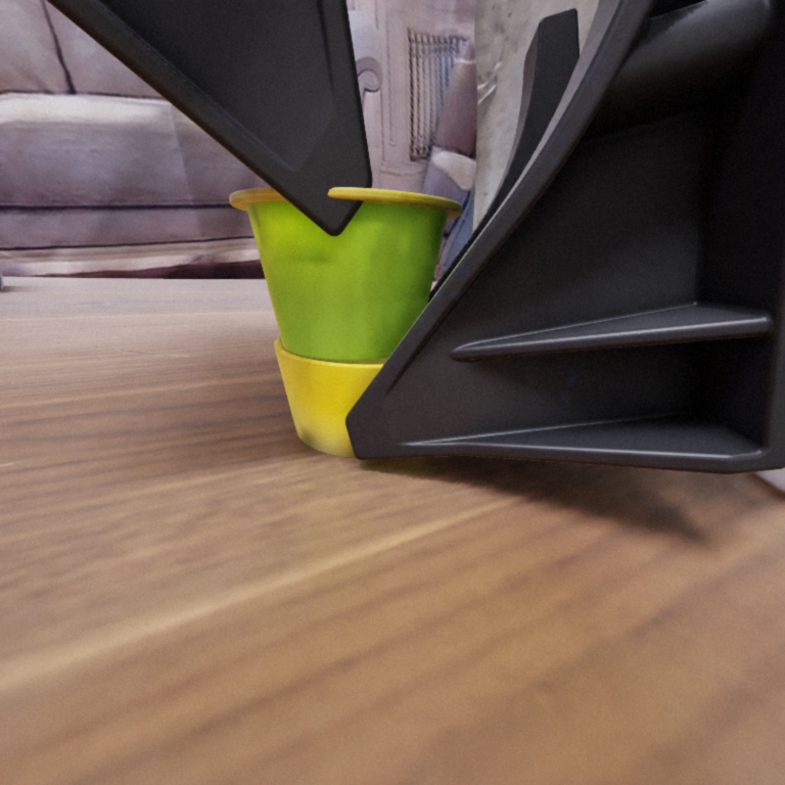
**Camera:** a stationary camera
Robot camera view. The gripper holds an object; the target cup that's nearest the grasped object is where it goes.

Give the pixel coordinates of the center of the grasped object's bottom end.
[352, 341]
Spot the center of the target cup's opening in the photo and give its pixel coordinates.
[364, 341]
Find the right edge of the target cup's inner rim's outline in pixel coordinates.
[443, 343]
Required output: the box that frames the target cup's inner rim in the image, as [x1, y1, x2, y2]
[278, 325, 445, 365]
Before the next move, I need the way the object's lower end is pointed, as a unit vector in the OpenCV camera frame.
[-0.03, 0.93, 0.37]
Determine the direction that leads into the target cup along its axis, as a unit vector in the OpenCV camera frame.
[-0.05, 0.93, 0.36]
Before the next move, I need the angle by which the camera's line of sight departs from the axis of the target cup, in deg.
77 deg
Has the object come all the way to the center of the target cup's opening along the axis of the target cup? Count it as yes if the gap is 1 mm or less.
yes
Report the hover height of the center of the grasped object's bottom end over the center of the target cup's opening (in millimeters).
1 mm
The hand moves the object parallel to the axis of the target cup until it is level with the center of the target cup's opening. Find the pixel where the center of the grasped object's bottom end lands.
[352, 344]
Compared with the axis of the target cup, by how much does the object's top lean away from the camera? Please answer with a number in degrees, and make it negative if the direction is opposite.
0
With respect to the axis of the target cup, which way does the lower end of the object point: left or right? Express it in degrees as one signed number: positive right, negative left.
+1
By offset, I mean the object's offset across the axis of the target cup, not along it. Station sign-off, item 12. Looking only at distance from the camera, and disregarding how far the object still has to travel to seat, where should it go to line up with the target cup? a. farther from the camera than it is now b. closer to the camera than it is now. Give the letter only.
a
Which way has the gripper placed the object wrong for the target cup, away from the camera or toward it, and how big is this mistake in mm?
Toward the camera, 4 mm.
